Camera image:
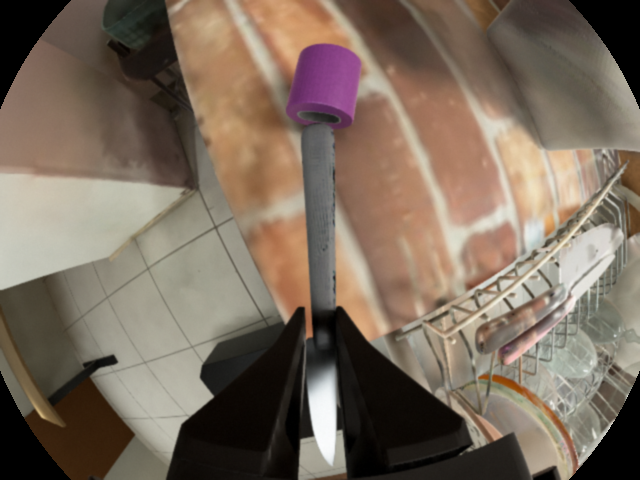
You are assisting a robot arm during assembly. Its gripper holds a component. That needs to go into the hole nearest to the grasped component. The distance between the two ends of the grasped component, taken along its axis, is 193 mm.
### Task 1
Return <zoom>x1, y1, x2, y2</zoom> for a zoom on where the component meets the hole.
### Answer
<zoom>250, 80, 400, 230</zoom>
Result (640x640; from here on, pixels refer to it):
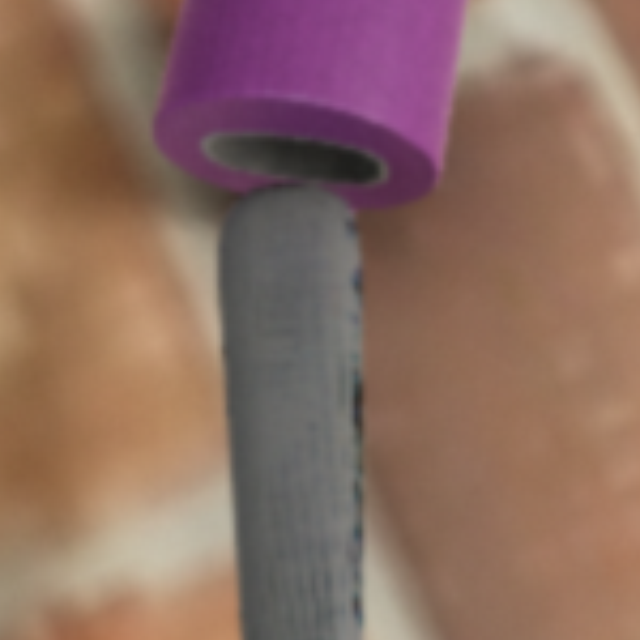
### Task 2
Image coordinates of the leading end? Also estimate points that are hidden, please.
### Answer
[286, 191]
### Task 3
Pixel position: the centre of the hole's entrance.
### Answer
[294, 159]
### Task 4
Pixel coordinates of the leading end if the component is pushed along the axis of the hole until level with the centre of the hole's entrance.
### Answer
[293, 157]
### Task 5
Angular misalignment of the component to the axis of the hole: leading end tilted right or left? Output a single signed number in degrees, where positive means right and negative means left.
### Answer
-11
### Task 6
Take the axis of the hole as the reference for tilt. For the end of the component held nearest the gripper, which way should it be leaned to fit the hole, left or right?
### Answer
left
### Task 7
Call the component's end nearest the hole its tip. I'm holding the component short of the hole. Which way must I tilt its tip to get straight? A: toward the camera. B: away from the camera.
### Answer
A
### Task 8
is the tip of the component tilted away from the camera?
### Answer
yes
